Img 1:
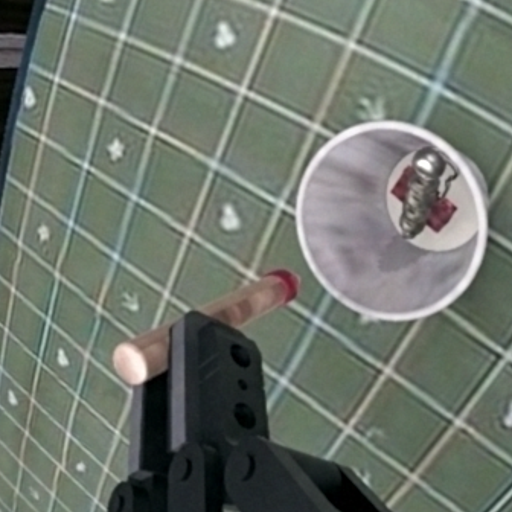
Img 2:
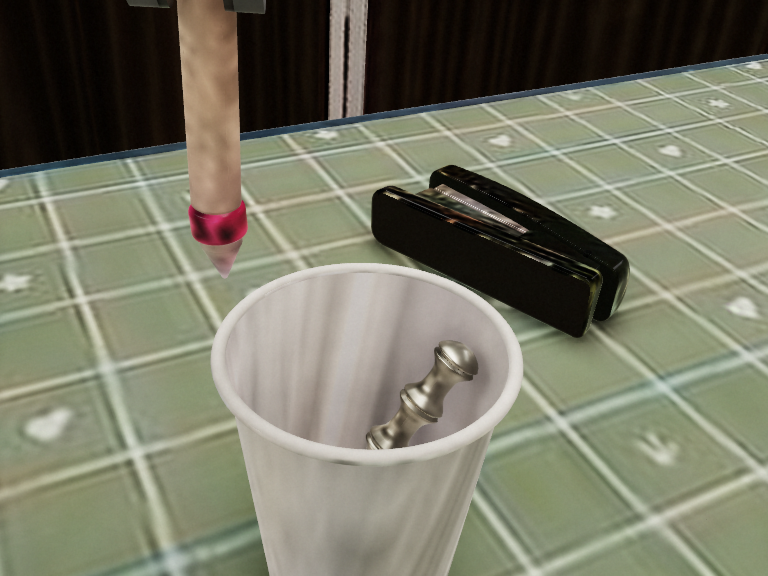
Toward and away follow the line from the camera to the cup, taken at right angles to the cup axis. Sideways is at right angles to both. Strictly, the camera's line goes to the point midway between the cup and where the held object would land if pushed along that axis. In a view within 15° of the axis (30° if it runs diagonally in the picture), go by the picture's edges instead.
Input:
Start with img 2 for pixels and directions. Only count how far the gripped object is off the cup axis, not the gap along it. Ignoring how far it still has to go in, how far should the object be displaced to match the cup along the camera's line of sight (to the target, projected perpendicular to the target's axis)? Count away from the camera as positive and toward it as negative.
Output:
-3 mm
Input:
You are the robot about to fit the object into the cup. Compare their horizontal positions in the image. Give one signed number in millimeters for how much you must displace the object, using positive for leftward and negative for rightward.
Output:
-33 mm
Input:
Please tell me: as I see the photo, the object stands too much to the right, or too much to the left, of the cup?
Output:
Too much to the left
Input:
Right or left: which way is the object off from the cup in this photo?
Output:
It's off to the left.
